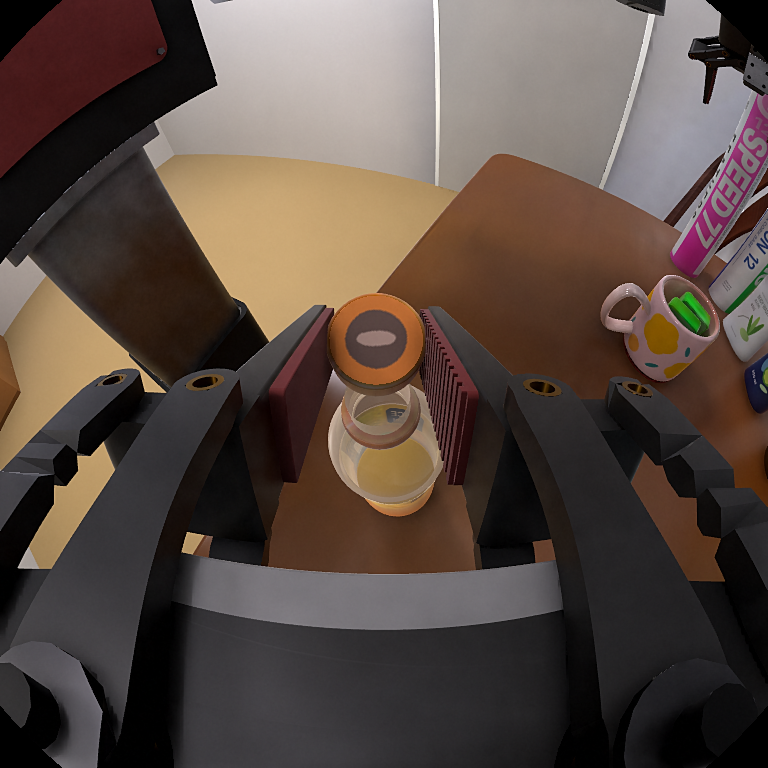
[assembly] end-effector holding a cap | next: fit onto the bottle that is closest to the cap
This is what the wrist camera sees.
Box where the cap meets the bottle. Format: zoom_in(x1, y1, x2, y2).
zoom_in(250, 280, 500, 530)
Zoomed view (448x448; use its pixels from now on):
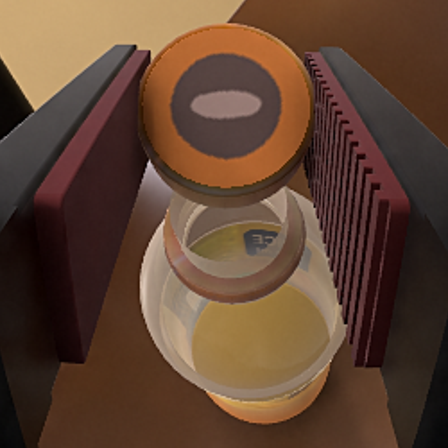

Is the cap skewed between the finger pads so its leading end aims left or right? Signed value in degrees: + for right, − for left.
0.2

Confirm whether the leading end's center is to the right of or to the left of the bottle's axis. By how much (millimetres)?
Right, 3.0 mm

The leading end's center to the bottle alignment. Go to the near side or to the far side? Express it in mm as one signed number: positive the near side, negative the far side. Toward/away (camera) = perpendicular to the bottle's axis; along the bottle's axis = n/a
6.9

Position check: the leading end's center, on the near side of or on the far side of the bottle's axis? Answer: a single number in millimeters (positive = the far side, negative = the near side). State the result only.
6.9

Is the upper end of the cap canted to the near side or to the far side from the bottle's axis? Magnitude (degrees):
Near side, 16.7°

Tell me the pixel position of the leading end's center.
[226, 125]

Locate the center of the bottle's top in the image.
[232, 225]

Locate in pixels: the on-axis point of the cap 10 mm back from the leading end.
[226, 110]

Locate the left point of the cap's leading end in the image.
[144, 142]

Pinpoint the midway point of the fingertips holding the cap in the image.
[226, 102]

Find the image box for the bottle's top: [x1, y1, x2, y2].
[163, 163, 302, 292]

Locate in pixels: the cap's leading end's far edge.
[211, 49]

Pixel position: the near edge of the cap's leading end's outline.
[242, 207]

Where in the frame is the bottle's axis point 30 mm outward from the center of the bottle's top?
[218, 165]

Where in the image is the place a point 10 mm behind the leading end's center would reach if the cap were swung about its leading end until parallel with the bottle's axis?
[221, 96]

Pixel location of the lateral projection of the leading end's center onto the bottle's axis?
[217, 159]

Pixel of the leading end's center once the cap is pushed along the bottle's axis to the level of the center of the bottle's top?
[239, 197]

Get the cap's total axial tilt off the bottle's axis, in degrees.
16.9°
